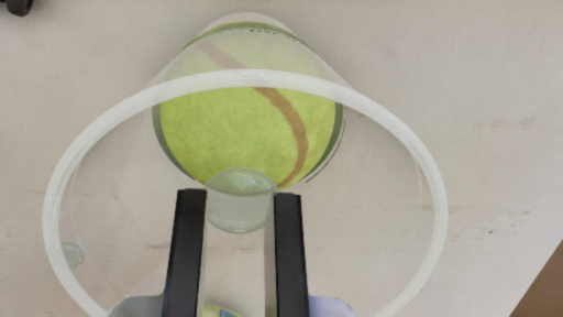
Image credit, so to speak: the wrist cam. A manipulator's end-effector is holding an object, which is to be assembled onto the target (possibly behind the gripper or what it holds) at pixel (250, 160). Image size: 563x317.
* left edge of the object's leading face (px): [202, 195]
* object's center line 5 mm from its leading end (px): [240, 206]
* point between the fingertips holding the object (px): [239, 210]
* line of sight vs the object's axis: 39.2°
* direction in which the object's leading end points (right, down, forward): [-0.08, -0.57, 0.82]
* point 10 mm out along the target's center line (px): [251, 180]
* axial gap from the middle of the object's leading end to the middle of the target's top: 22.3 mm
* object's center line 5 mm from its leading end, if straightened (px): [240, 207]
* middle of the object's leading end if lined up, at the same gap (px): [252, 207]
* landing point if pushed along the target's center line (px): [240, 148]
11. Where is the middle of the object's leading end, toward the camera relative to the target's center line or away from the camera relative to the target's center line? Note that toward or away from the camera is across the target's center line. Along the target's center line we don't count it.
toward
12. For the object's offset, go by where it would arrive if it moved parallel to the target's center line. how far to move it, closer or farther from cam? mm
farther, 4.7 mm
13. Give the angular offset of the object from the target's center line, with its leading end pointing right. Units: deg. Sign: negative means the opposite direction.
0.0
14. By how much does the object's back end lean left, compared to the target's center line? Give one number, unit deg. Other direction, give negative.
0.0
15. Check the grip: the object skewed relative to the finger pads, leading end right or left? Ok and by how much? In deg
left, 0.3°
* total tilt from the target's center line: 0.6°
